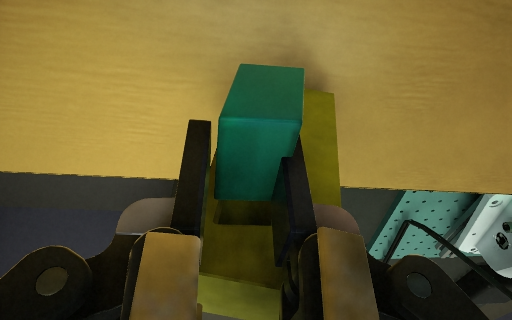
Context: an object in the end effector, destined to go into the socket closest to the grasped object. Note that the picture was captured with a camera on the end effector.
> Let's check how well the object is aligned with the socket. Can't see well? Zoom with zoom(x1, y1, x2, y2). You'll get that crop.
zoom(130, 60, 350, 280)
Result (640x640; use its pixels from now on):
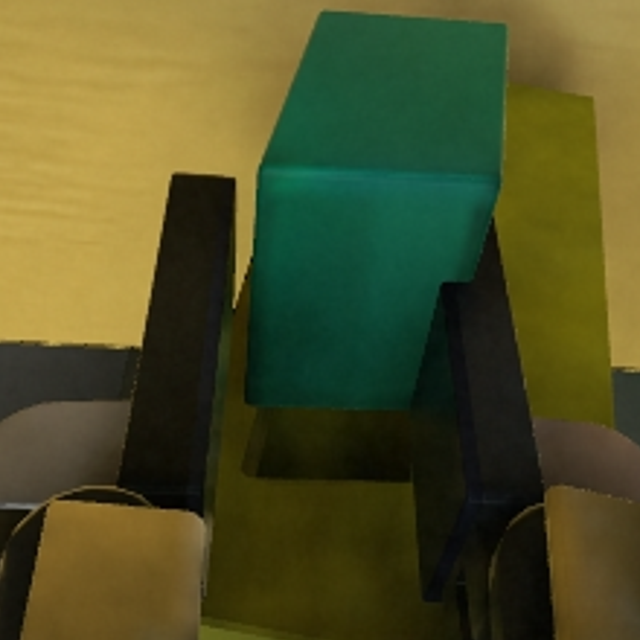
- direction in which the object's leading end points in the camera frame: [-0.10, 0.72, 0.69]
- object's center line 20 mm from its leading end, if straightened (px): [377, 197]
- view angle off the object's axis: 45°

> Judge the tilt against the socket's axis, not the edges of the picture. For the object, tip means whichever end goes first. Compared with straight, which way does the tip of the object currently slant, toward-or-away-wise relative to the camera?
Toward the camera

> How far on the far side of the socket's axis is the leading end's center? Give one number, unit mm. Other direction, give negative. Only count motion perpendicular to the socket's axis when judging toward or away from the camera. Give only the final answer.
-2.6

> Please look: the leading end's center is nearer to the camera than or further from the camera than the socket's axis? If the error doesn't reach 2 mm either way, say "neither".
nearer
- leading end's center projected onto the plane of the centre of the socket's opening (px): [345, 396]
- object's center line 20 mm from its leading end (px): [375, 191]
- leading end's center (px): [358, 317]
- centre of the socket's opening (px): [349, 381]
